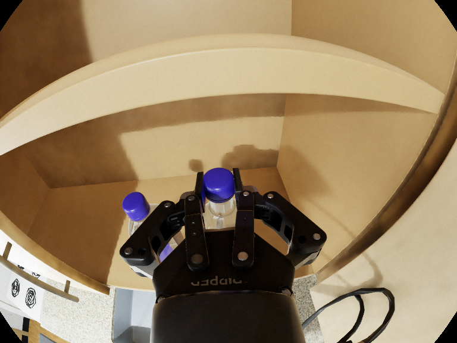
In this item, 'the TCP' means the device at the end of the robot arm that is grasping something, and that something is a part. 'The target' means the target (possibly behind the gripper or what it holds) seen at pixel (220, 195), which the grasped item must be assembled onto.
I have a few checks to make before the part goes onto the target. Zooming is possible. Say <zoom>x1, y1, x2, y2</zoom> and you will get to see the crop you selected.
<zoom>150, 140, 250, 240</zoom>
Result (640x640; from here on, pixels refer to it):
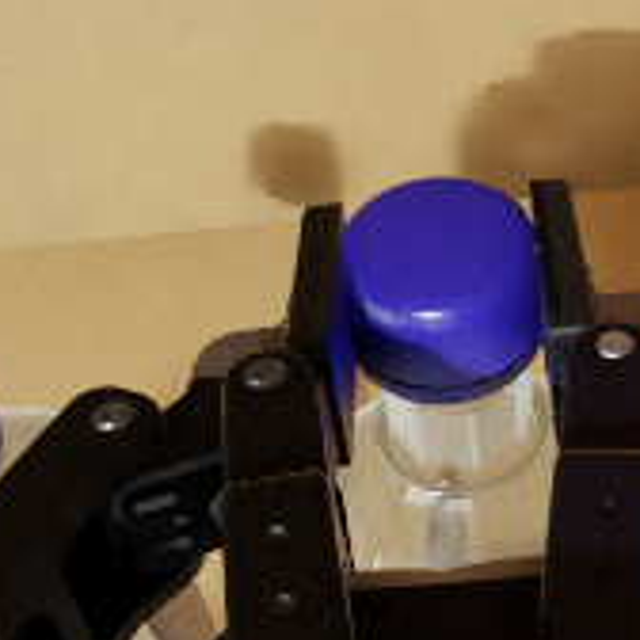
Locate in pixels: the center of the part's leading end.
[446, 326]
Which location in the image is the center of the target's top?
[454, 355]
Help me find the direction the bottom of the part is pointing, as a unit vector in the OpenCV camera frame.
[0.05, 0.73, 0.68]
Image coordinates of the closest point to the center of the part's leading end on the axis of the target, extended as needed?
[448, 304]
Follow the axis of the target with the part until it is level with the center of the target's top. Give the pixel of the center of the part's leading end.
[453, 377]
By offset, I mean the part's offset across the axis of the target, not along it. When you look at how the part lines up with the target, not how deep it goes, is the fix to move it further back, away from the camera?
Yes
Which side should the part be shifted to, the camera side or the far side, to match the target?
The far side, 4.5 mm.
